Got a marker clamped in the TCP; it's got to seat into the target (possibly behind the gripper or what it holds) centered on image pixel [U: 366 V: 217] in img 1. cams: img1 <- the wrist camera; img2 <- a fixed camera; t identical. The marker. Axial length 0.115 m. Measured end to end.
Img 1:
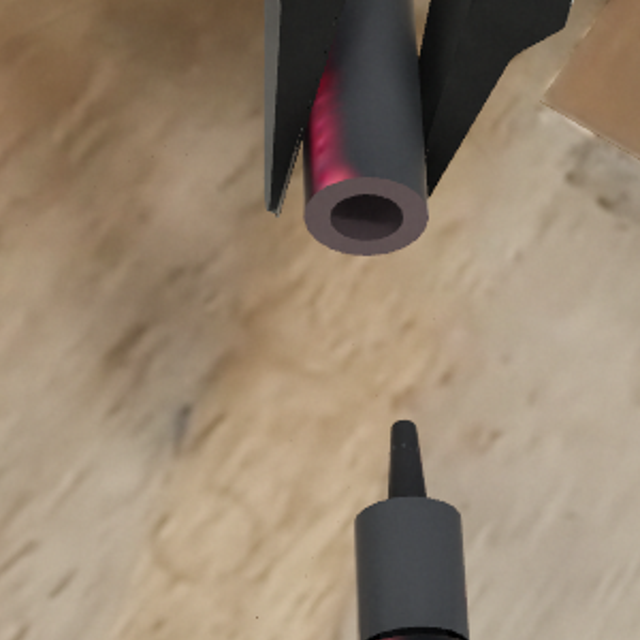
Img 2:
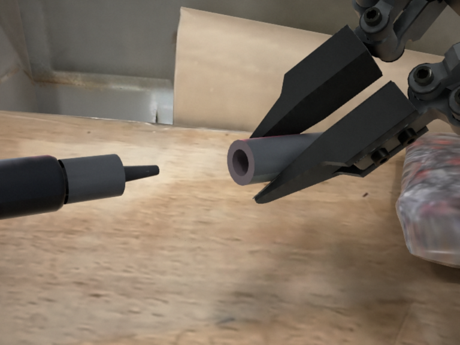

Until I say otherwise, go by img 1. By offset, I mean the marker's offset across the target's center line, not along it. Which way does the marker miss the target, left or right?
right
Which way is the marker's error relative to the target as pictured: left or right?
Right
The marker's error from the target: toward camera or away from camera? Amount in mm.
Toward camera, 3 mm.
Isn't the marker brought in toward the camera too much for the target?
Yes
